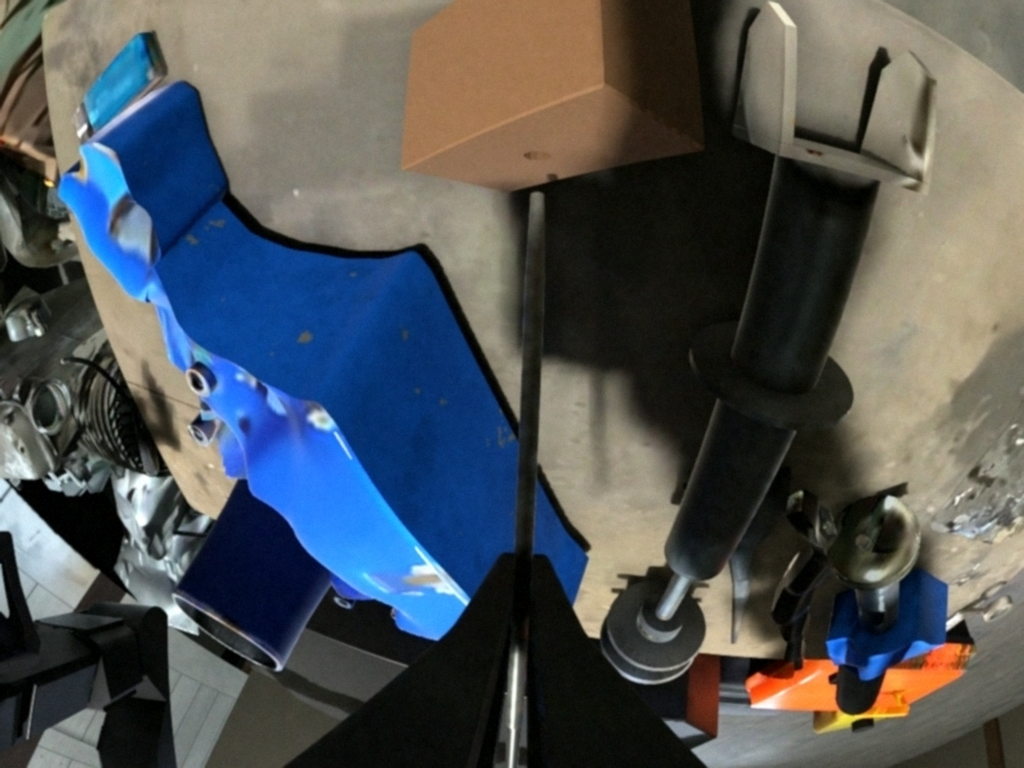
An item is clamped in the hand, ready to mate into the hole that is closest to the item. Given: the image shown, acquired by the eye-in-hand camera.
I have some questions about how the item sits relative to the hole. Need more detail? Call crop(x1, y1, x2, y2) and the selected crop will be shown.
crop(420, 90, 630, 300)
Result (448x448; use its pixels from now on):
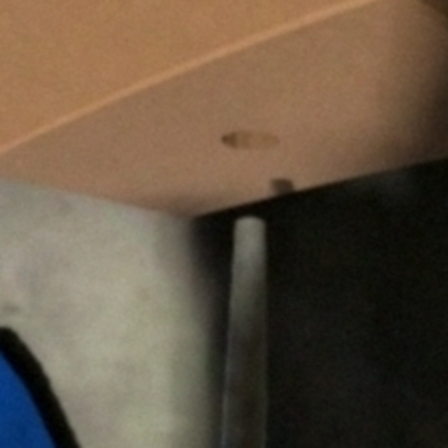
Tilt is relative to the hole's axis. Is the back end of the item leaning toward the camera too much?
Yes
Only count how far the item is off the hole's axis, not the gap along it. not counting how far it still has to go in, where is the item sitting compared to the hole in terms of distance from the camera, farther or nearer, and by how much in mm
farther, 2.5 mm
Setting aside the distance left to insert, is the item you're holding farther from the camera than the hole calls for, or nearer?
Farther
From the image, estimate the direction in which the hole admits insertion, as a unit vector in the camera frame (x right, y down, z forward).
[0.02, -0.99, -0.13]
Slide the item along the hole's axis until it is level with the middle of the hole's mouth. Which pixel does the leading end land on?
[251, 148]
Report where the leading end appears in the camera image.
[250, 223]
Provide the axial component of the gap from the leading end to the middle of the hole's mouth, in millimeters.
8.4 mm
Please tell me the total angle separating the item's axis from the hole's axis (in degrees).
6 degrees
